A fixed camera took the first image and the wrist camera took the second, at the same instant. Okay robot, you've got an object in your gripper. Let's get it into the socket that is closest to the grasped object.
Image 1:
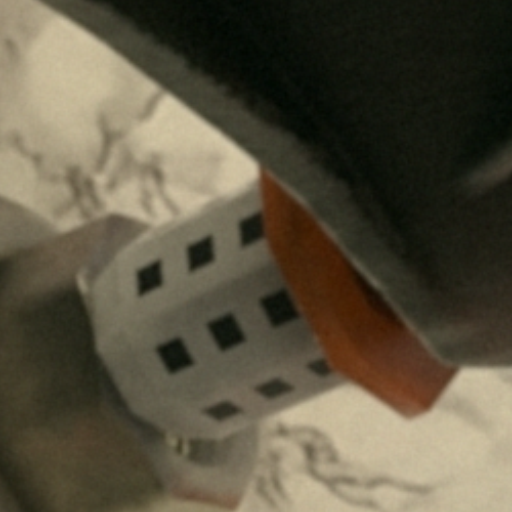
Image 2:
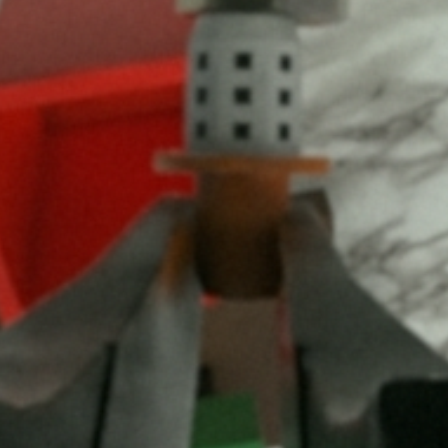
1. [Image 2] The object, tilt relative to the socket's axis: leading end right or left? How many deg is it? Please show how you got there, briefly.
Leading end at [246, 19]
30 mm back along its center line: [242, 217]
If it were straight, that would be at [238, 216]
The difference has a component of 3.7 px right
At about 6.59 px/mm, that's 3.7 / 6.59 = 0.6 mm
Its rear end leans asin(0.6 / 30) = 1° that way, so its leading end points left
Answer: Left, 1°
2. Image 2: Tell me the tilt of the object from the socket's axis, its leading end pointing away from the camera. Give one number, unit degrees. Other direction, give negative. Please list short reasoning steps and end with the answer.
If it were straight, the object would be seen about 86° from end-on
It's seen about 83° from end-on
Its rear end leans 86 - 83 = 3° closer to the camera, so its leading end points farther from the camera
Answer: +3
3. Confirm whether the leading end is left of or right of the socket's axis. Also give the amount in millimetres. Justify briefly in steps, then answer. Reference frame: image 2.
Leading end at [246, 19], socket at [263, 20]
Gap along the axis ≈ 0.4 mm
Pushed straight in, it lands at [246, 16]
Its miss has a component of 16.9 px left
Scale that way ≈ 6.43 px/mm
Offset = 16.9 / 6.43 = 2.6 mm
Answer: Left, 2.6 mm
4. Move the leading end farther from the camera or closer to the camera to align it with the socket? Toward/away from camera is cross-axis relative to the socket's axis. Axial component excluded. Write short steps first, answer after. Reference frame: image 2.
Image 2: leading end at [246, 19], socket at [263, 20]
Image 1: leading end at [145, 351], socket at [184, 360]
Let g be the gap along the axis, d the offset away from image 2's camera, and s the offset to the right in image 2
s ≈ -2.6 mm
In image 2 it looks 0.0 mm out along the axis: 1.0 g + 0.07 d = 0.0
In image 1 it looks -1.8 mm across the axis (down is positive): 0.59 d - 0.81 s = -1.8
Solving: g = 0.5 mm, d = -6.6 mm
Answer: Farther
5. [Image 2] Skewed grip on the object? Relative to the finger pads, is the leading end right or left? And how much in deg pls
Right, 1°
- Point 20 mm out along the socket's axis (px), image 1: [386, 281]
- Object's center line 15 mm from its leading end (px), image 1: [293, 283]
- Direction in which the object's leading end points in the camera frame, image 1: [-0.83, 0.31, 0.46]
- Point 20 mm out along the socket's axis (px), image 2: [258, 146]
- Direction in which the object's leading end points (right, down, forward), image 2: [0.02, -1.00, 0.05]
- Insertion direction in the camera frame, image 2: [0.04, -1.00, -0.01]
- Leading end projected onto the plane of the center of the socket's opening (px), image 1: [141, 353]
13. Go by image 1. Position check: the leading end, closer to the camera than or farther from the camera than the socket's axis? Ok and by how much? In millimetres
Closer, 6.9 mm
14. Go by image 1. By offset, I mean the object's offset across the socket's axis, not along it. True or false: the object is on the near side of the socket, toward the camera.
True
